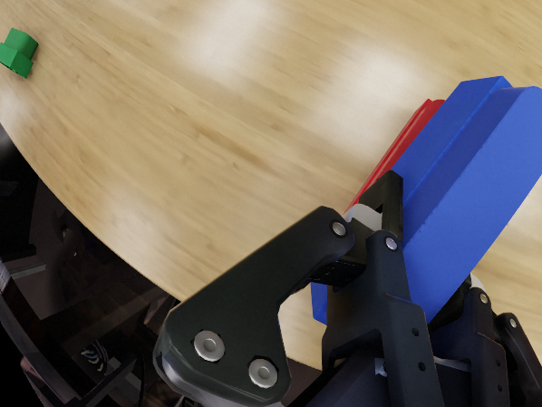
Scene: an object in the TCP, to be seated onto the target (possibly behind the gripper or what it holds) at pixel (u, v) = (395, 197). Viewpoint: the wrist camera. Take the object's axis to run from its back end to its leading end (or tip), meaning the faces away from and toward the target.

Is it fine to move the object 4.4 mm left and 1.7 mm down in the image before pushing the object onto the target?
Not yet. Swing the object's back end 7° left and 11° up in the image, pivoting on its leading end. Twist it 3° counterclockwise, as seen from its back end. Then make that move, and slide it straight on.
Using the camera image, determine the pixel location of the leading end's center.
(407, 196)
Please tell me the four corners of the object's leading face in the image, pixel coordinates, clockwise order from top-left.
(461, 80), (499, 119), (357, 302), (308, 275)
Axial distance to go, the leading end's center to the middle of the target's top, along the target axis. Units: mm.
Unclear from nearly end-on: about 1 to 19 mm. A side view would settle it.
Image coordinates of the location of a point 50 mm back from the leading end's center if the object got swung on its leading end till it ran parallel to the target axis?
(431, 204)
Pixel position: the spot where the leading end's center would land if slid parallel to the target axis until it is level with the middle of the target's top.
(403, 194)
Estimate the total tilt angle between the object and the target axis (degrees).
14°
